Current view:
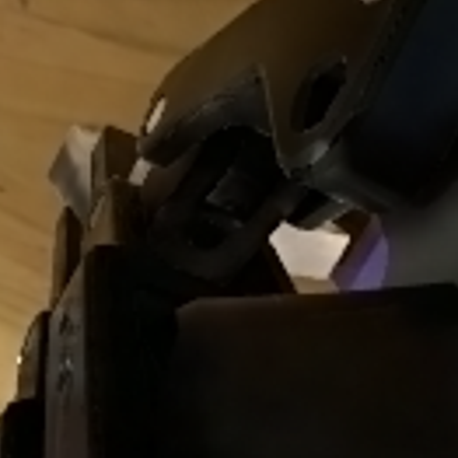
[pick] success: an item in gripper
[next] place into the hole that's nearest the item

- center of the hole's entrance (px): [335, 213]
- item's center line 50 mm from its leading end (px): [171, 203]
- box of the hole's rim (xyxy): [302, 163, 373, 266]
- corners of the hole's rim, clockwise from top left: [329, 163], [373, 215], [341, 266], [302, 211]
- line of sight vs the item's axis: 40°
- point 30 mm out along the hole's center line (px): [247, 191]
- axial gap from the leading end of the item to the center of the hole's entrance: 9 mm
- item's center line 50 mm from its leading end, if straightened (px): [145, 196]
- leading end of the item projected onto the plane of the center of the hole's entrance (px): [335, 241]
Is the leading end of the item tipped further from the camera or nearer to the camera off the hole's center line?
further
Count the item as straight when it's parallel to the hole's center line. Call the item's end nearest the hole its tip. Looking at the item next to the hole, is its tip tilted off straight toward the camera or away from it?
Its tip is tilted off away from the camera.
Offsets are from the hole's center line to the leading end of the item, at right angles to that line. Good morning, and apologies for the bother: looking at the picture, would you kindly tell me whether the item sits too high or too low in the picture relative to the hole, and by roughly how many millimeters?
Too low, by 8 mm
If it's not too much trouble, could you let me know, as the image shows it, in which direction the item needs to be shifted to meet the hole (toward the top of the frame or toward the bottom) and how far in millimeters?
Toward the top of the frame, 8 mm
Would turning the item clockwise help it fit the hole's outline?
Yes.
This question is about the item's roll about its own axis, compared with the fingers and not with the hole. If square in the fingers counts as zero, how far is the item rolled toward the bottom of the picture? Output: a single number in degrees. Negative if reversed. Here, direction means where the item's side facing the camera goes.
-2
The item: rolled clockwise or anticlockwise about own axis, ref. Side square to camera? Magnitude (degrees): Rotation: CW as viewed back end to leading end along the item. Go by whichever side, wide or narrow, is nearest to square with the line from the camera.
clockwise, 23°
